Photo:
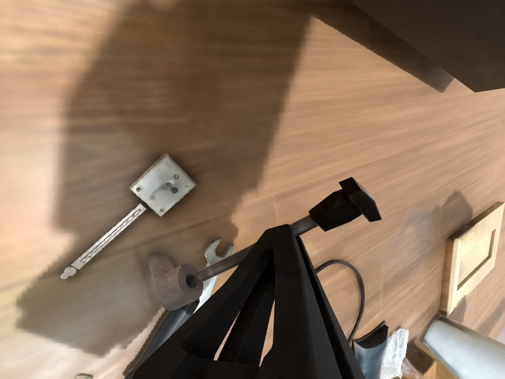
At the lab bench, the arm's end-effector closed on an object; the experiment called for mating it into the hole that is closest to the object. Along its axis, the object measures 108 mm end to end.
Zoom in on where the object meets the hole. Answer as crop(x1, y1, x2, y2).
crop(130, 230, 230, 330)
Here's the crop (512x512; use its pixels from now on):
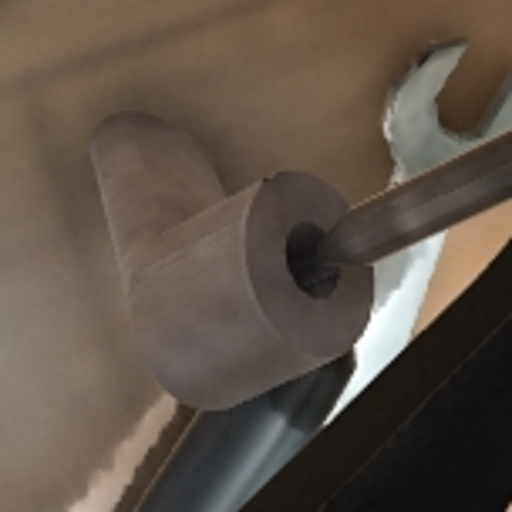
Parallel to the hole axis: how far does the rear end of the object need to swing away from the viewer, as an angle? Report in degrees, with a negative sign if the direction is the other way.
4
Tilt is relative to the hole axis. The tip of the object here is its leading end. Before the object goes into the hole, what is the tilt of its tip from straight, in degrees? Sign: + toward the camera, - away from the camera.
-4°
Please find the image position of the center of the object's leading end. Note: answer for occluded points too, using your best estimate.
x=325, y=253
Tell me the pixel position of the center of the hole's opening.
x=313, y=260
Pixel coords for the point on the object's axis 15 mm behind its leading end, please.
x=420, y=205
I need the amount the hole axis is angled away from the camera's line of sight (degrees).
51
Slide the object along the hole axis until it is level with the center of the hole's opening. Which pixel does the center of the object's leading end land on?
x=312, y=259
